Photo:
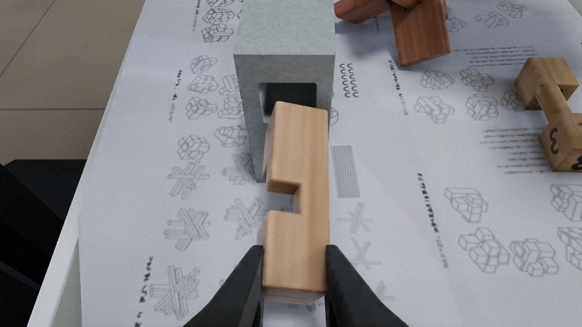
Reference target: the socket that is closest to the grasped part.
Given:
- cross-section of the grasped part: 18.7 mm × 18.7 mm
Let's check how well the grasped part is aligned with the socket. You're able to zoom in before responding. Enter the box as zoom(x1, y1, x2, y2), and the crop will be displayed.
zoom(160, 0, 460, 300)
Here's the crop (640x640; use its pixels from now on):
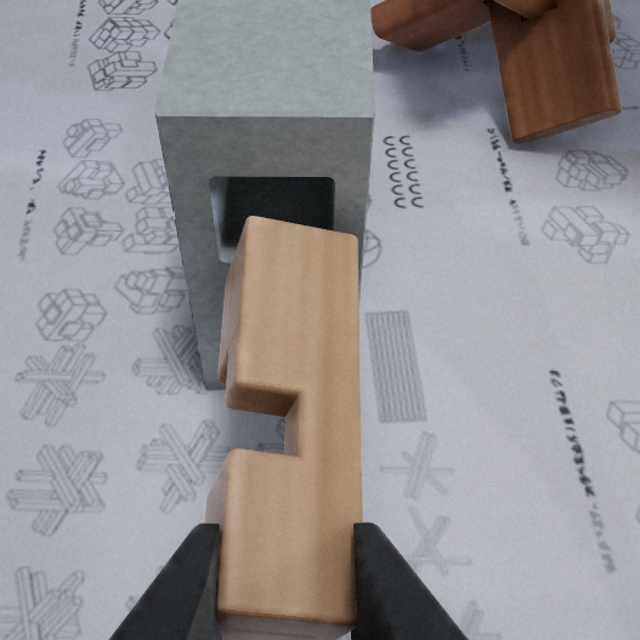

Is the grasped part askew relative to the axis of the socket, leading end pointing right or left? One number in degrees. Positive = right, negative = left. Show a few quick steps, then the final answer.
Leading end at (289, 256)
50 mm back along its center line: (278, 544)
If it were straight, that would be at (276, 532)
The difference has a component of 3.3 px right
At about 7.37 px/mm, that's 3.3 / 7.37 = 0.4 mm
Its rear end leans asin(0.4 / 50) = 0° that way
So: 0

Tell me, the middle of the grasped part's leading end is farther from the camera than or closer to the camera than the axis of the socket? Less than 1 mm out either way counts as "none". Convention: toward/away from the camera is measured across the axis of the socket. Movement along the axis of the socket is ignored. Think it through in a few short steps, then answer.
Leading end at (289, 256), socket at (273, 222)
Gap along the axis ≈ 4.0 mm
Pushed straight in, it lands at (290, 239)
Its miss has a component of 16.1 px farther from the camera
Scale that way ≈ 4.14 px/mm
Offset = 16.1 / 4.14 = 3.9 mm
So: Farther

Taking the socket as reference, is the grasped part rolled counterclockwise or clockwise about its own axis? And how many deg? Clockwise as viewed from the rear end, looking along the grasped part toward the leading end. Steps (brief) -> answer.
Across its leading end, its midline runs from (235, 246) to (342, 266)
Matched to the socket, that would run from (234, 256) to (344, 257)
So it's rolled about 16° clockwise
So: 16° clockwise

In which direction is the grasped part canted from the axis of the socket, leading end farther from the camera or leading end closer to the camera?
Closer

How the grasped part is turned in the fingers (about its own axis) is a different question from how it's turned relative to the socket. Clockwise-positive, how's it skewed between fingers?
+14°

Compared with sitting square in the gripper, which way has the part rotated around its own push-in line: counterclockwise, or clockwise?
It has rotated clockwise, by 14 degrees.
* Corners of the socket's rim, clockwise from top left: (208, 176), (335, 177), (332, 263), (219, 262)
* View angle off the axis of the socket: 45°
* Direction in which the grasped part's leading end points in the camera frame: [0.04, -0.85, 0.52]
